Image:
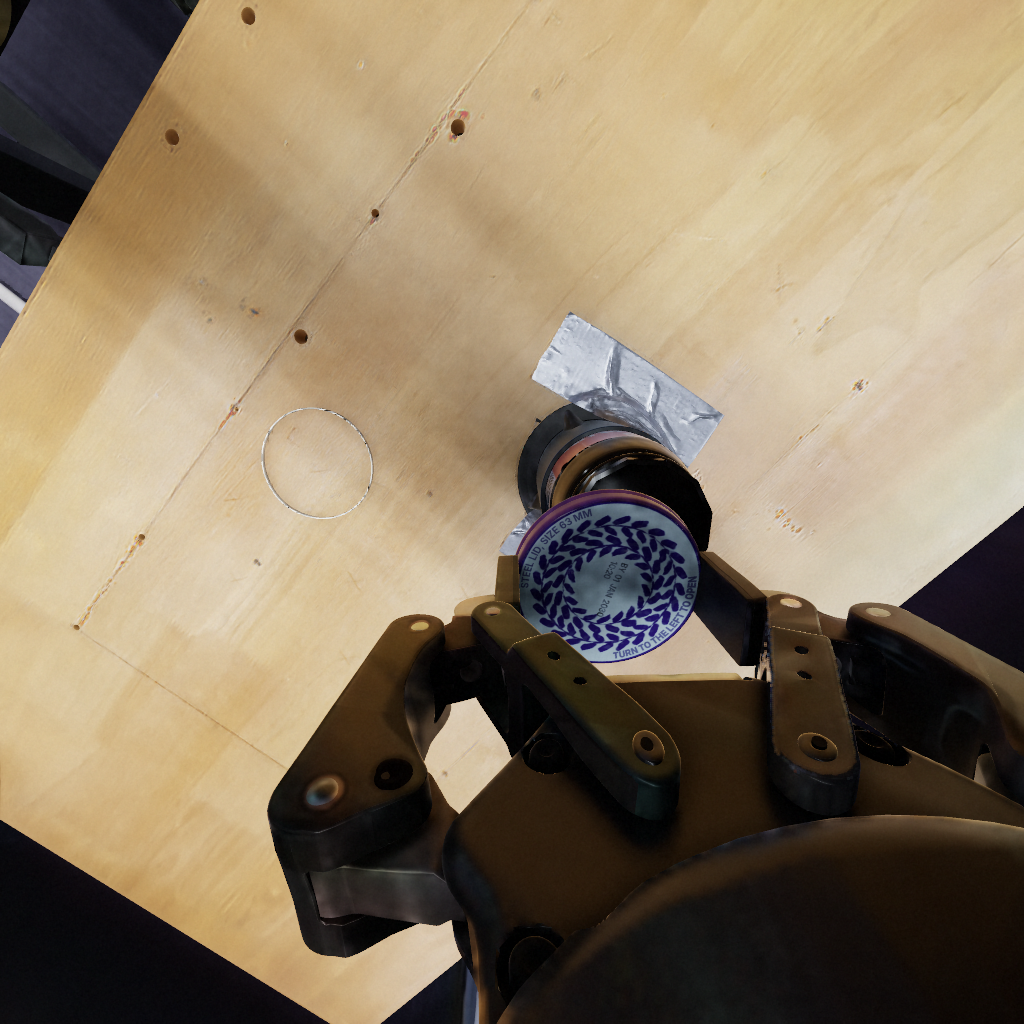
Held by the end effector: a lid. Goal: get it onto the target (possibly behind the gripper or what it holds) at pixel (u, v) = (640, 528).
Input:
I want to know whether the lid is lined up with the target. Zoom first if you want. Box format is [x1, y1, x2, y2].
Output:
[380, 370, 790, 780]
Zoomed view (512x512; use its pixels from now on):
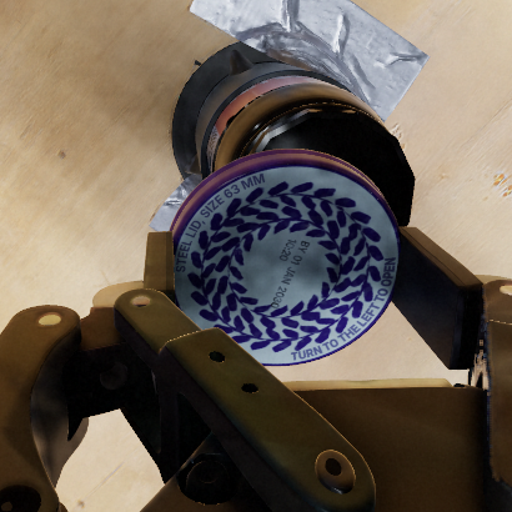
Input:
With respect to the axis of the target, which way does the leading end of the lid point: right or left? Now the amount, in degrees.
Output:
Left, 2°
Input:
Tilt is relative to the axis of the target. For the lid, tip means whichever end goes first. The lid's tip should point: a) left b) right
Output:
b
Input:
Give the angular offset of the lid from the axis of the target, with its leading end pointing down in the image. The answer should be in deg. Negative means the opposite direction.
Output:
-7
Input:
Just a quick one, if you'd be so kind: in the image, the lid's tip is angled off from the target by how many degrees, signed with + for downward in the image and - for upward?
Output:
-7°
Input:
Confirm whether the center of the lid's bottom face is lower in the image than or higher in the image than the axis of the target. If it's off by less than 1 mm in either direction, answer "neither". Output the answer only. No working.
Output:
Lower
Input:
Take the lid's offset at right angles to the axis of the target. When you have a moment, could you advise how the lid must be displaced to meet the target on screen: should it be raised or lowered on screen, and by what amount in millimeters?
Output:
Raised, 9.6 mm
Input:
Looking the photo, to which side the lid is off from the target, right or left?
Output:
Left
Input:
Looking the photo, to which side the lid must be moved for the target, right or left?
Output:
Right
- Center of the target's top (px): [325, 198]
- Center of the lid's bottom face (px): [279, 257]
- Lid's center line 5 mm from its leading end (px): [283, 266]
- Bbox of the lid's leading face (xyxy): [165, 148, 396, 351]
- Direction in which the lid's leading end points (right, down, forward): [-0.01, -0.36, 0.93]
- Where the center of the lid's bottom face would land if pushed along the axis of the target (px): [265, 224]
